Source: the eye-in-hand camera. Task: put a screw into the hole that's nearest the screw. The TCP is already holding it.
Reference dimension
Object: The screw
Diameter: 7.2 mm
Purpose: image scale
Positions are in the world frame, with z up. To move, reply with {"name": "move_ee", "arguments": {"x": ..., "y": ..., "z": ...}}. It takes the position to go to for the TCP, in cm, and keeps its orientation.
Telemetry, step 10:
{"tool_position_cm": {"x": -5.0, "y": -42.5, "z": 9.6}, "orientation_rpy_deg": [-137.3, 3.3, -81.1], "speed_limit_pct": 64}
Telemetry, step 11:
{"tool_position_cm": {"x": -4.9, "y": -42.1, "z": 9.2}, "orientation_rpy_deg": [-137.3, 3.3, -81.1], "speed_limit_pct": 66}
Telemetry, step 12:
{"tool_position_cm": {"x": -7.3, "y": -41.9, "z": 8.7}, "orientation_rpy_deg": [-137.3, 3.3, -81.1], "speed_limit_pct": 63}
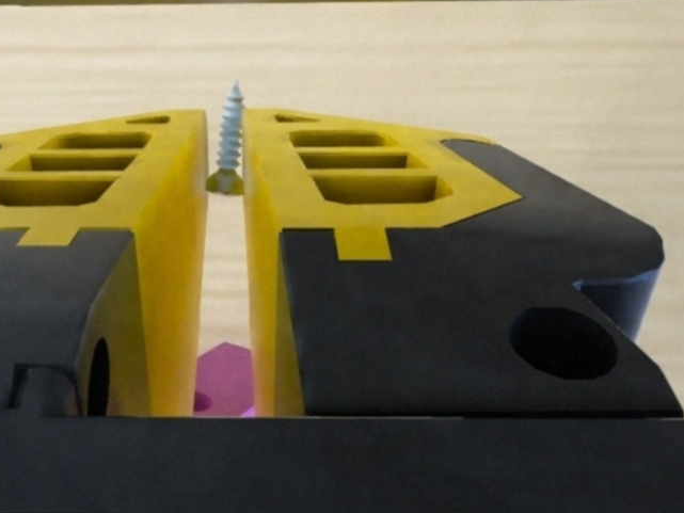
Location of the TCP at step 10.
{"x": -5.0, "y": -42.5, "z": 9.6}
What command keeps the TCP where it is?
{"name": "move_ee", "arguments": {"x": -7.3, "y": -41.9, "z": 8.7}}
